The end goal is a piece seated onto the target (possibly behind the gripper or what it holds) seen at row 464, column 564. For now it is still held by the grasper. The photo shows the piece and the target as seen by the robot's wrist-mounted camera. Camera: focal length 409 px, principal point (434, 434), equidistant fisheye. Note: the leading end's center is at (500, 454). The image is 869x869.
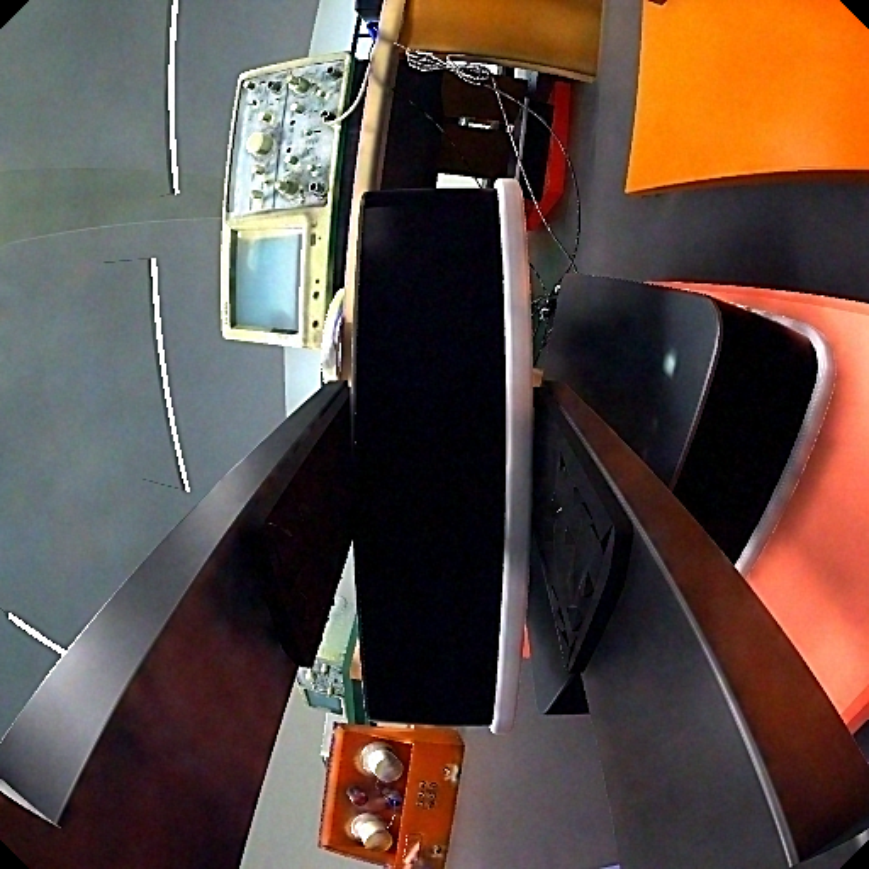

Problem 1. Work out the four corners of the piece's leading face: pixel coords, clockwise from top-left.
(525, 161), (517, 750), (482, 574), (484, 314)
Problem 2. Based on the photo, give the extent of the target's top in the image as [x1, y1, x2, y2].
[508, 270, 729, 726]
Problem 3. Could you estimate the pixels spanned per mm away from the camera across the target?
1.1
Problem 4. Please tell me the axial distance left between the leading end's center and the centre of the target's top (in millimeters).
19.5 mm
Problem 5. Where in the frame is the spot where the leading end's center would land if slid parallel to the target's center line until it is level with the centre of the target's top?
(564, 463)
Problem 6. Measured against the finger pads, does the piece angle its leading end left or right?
right
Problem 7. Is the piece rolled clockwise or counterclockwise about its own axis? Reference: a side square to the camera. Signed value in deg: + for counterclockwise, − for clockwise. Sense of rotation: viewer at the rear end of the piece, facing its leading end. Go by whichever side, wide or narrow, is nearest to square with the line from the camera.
-4
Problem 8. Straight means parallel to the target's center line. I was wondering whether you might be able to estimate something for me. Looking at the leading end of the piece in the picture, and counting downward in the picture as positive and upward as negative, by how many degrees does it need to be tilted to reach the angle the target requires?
+8°
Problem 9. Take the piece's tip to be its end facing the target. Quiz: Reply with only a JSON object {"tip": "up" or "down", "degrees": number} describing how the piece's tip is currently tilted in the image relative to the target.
{"tip": "up", "degrees": 8}
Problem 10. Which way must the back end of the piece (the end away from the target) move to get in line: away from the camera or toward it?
Toward it
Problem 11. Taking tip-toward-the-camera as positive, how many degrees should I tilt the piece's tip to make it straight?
-2 degrees
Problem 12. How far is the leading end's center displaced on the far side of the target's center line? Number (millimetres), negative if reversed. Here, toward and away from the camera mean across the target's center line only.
+0.3
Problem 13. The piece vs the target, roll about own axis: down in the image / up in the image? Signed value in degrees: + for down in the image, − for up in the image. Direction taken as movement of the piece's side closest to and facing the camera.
-23
